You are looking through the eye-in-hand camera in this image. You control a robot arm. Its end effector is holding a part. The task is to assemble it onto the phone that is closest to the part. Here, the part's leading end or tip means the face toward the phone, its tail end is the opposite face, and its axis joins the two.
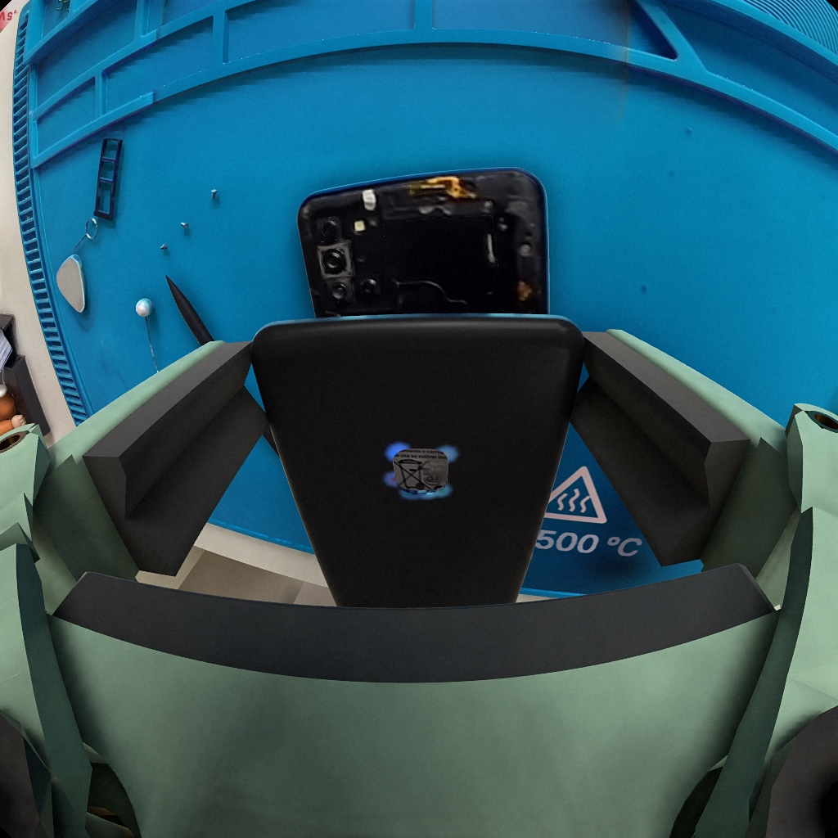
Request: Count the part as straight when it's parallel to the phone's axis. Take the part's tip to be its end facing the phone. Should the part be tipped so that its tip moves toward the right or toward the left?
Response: Its tip should move toward the right.
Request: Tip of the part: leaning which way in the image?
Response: Left
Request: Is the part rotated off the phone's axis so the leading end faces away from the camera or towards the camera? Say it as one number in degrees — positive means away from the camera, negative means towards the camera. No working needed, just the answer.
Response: -1.4
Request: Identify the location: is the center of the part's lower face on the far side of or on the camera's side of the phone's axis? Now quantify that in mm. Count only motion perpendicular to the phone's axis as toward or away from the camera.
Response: far side, 26.7 mm
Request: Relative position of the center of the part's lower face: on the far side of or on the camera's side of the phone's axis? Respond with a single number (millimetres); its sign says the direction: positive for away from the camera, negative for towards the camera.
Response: 26.7
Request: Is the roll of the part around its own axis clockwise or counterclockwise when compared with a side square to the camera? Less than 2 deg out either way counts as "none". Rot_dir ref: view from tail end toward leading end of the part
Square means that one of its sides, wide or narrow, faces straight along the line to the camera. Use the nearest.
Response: none
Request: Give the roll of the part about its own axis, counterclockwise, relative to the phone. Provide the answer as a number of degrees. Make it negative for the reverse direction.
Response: -5.1
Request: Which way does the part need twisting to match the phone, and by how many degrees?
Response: Counterclockwise, 5.1°
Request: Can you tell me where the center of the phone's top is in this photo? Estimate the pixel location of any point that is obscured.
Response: (434, 424)
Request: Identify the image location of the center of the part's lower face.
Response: (424, 551)
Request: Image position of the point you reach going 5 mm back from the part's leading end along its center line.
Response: (424, 564)
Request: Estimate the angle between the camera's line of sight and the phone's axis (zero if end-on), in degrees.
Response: 34.8 deg
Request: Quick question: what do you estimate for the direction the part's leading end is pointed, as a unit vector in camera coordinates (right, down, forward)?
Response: [0.01, -0.60, 0.80]
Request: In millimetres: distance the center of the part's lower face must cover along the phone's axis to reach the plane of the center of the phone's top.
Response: 32.6 mm
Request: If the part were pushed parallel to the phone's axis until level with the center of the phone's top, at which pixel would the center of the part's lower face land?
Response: (442, 486)
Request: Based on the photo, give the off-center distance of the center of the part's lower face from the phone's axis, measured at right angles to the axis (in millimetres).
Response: 28.1 mm
